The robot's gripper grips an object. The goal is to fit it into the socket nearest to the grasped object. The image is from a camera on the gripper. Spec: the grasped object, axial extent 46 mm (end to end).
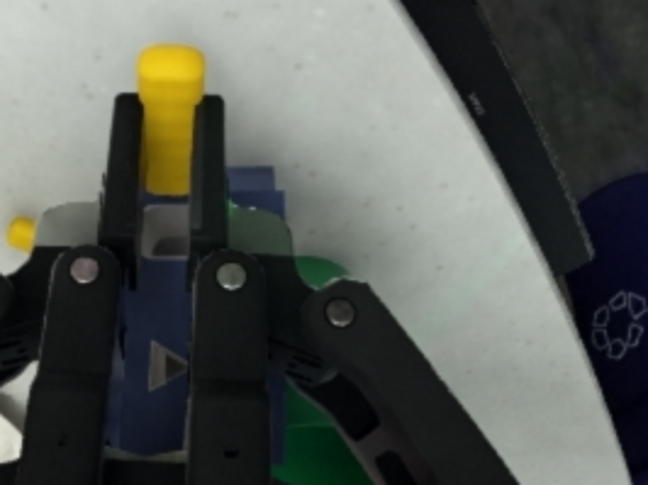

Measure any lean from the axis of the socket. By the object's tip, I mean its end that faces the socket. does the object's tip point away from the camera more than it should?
no
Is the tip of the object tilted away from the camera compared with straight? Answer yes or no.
no
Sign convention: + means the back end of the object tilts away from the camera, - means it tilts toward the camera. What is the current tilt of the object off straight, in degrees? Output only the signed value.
+10
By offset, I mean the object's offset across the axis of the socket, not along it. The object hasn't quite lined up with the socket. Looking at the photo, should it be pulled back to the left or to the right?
It should be pulled back to the left.
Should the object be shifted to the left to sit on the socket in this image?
Yes
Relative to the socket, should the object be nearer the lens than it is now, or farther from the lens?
Nearer
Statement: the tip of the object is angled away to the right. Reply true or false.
false
